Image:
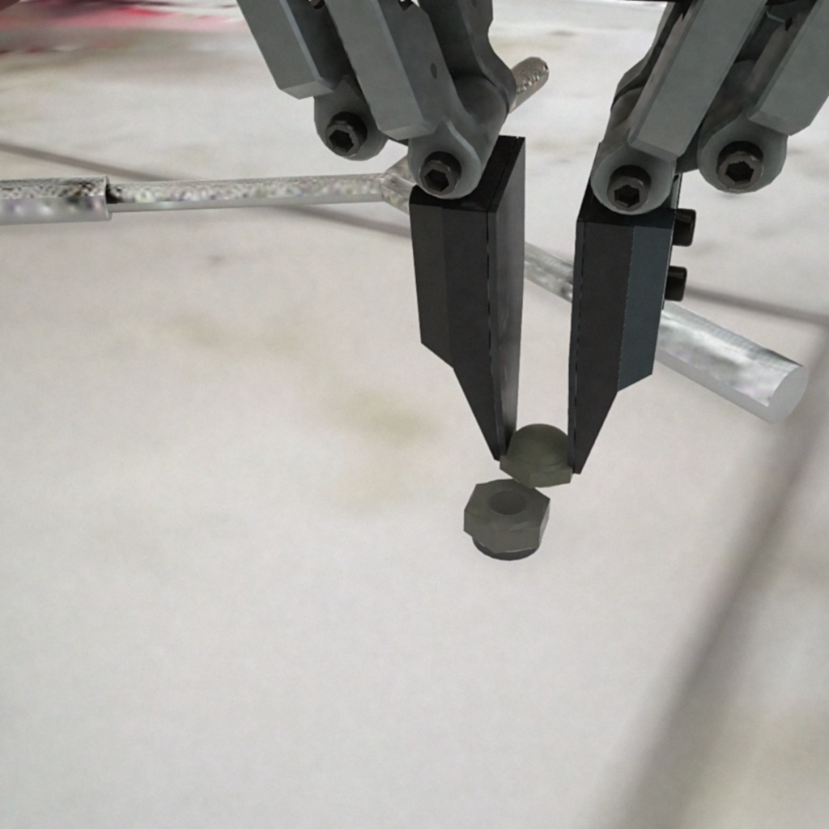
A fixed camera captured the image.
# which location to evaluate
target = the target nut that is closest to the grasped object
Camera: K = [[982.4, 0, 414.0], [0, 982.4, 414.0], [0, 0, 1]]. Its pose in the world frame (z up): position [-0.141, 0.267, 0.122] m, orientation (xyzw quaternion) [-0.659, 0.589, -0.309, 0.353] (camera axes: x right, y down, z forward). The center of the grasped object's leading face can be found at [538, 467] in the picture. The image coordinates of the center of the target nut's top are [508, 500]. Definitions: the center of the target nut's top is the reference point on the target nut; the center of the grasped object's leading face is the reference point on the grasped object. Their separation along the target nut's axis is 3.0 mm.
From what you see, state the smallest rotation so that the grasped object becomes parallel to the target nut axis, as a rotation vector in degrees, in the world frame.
[0, 0, 0]

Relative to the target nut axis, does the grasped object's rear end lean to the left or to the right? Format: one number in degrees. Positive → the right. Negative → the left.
0

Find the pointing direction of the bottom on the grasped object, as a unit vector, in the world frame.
[-0.01, 0.00, -1.00]

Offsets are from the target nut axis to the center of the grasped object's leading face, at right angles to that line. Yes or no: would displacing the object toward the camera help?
Yes

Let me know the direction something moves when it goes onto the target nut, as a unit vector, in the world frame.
[0.00, 0.00, -1.00]

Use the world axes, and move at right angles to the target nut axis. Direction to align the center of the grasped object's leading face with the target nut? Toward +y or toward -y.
+y

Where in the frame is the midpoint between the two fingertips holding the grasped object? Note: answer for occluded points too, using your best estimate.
[540, 463]

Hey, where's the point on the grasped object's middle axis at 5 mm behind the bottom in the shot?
[540, 445]

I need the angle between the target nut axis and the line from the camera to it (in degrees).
51

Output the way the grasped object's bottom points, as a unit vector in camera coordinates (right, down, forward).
[0.01, 0.83, 0.56]

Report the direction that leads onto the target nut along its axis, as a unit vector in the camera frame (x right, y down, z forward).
[0.01, 0.83, 0.56]

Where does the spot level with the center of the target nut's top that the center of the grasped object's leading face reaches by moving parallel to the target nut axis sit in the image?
[537, 480]

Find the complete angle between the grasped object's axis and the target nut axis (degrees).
0

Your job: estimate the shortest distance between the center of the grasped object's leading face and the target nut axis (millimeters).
8.3
